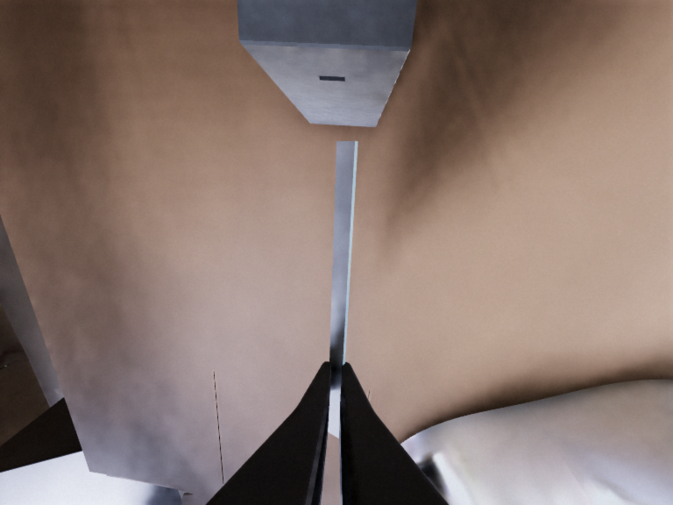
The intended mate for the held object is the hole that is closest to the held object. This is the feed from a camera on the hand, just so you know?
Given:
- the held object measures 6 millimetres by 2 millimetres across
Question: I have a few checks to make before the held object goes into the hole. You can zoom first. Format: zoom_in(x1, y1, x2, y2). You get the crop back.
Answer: zoom_in(240, 30, 430, 220)
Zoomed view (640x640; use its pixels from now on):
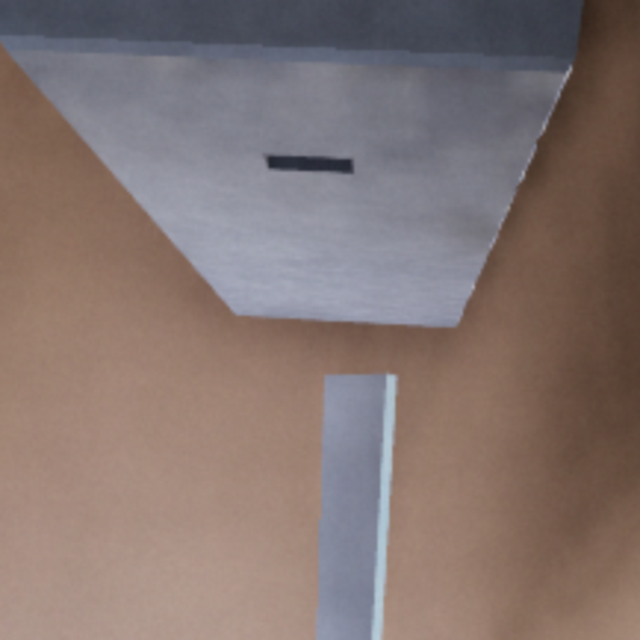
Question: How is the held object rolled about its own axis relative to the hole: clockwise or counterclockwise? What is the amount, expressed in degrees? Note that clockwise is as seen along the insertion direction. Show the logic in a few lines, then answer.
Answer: Across its leading end, its midline runs from (330, 376) to (391, 375)
Matched to the hole, that would run from (325, 374) to (394, 376)
So it's rolled about 25° counterclockwise
Answer: 25 degrees counterclockwise
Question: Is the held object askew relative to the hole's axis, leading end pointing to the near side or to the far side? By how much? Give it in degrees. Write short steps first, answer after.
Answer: If it were straight, the held object would be seen about 83° from end-on
It's seen about 84° from end-on
Its rear end leans 84 - 83 = 1° to the far side, so its leading end points to the near side
Answer: 1 degree to the near side
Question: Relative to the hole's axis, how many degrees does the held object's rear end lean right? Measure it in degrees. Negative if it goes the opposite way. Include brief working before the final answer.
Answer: Leading end at (360, 375)
20 mm back along its center line: (349, 606)
If it were straight, that would be at (344, 606)
The difference has a component of 5.8 px right
At about 10.55 px/mm, that's 5.8 / 10.55 = 0.5 mm
Its rear end leans asin(0.5 / 20) = 1° that way, so its leading end points left
Answer: 1
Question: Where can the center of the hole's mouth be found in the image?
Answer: (309, 164)
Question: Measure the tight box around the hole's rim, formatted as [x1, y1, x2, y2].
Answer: [262, 154, 353, 173]
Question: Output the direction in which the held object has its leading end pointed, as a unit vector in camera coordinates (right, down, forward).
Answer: [0.04, -0.95, -0.32]
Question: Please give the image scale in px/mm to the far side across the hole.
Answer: 4.5
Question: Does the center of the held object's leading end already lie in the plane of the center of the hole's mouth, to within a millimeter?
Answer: No
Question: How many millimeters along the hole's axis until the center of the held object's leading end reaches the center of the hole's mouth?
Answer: 15.6 mm
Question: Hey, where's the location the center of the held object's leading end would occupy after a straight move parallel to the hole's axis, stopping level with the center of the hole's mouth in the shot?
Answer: (374, 166)
